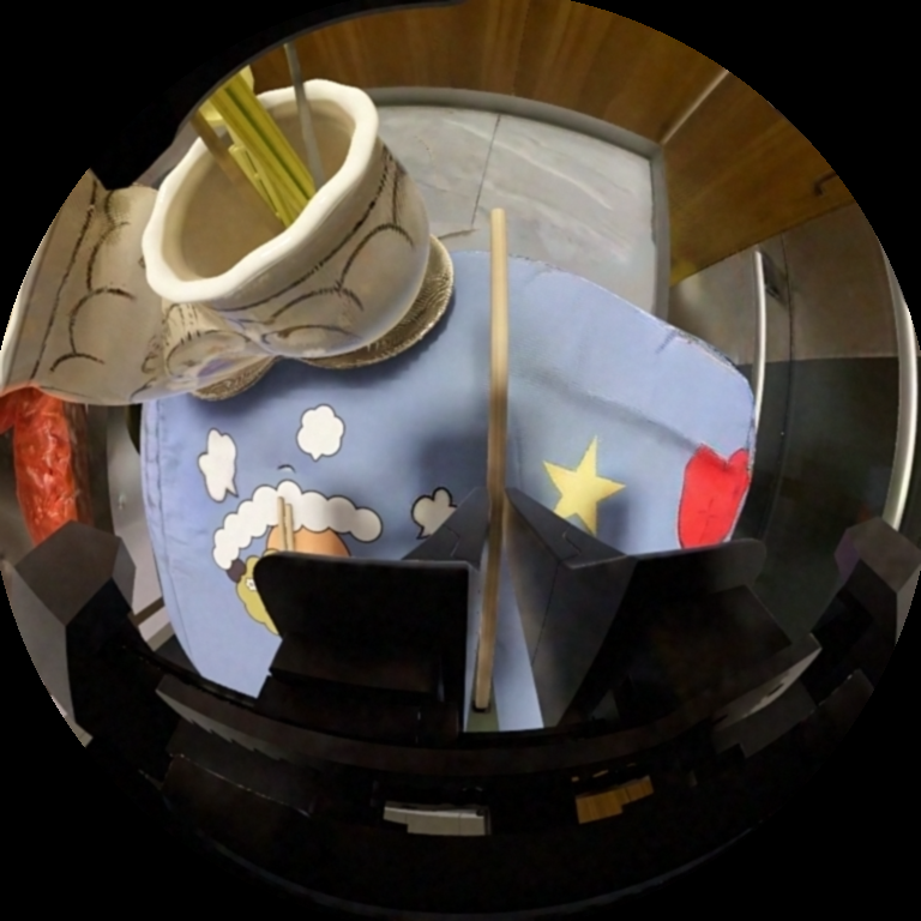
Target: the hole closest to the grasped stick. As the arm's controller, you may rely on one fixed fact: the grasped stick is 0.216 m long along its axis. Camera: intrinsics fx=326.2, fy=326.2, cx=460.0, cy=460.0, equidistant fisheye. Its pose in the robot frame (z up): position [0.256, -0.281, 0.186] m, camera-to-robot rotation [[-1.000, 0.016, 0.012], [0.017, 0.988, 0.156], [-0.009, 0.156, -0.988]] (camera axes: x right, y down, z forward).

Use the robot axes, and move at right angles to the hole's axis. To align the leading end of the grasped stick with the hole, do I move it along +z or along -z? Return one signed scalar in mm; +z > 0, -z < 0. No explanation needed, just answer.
0.7
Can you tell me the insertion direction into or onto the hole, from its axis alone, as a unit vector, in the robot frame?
[0.13, 0.99, 0.00]
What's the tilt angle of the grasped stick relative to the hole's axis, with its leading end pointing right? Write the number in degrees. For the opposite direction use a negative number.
4.5
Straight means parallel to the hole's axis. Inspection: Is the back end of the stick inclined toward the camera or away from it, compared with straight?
The back end is inclined 9.2° toward the camera.
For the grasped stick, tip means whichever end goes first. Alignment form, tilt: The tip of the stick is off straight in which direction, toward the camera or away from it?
The tip is off straight by 9.2° away from the camera.
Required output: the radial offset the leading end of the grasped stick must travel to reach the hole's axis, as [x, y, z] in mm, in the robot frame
[0.2, 0.0, 0.7]
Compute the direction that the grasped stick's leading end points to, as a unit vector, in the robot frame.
[0.02, 0.99, -0.14]
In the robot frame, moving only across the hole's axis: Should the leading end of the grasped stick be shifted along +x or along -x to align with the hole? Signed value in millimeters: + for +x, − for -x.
0.2
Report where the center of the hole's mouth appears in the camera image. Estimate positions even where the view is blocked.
[481, 706]
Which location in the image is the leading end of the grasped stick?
[481, 704]
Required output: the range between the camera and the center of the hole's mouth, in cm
19.4 cm
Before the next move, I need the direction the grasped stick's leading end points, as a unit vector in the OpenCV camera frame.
[0.00, 0.96, 0.29]
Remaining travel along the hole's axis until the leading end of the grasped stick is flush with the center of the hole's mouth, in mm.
1.5 mm
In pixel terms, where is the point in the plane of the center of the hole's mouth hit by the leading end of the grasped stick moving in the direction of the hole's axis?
[481, 705]
